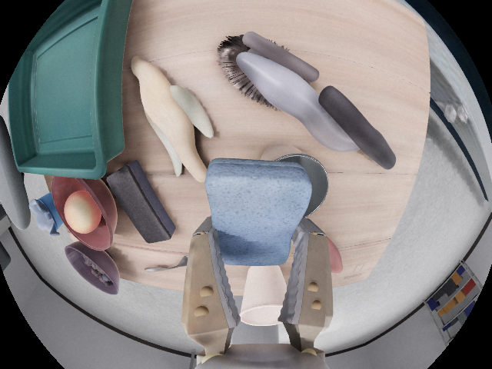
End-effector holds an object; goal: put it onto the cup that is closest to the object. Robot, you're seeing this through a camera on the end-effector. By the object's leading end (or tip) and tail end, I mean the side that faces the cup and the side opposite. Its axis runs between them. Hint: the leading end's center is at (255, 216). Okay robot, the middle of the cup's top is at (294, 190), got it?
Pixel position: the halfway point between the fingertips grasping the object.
(255, 215)

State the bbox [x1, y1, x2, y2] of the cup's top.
[255, 153, 329, 221]

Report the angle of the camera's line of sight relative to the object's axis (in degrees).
50.7 degrees

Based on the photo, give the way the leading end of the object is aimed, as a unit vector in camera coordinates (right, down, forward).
[0.01, -0.65, 0.76]

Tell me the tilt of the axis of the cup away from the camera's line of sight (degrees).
31.1 degrees

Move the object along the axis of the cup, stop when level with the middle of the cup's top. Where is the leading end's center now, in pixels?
(254, 206)

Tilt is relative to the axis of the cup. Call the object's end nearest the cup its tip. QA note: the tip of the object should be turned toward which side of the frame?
Left

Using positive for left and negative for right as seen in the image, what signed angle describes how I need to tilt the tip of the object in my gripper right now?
4.3°

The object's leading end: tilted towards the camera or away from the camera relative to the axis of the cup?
Towards

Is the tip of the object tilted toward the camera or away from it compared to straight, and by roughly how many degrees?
Toward the camera, 14.2°

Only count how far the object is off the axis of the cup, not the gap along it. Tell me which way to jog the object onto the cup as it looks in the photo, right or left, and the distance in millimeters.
Right, 36.9 millimeters

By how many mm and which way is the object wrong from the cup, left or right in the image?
36.9 mm left

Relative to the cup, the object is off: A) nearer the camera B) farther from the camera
B

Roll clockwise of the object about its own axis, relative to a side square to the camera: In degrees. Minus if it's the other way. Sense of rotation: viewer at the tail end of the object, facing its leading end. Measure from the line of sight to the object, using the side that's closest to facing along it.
3.2

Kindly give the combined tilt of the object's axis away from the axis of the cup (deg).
14.8 degrees
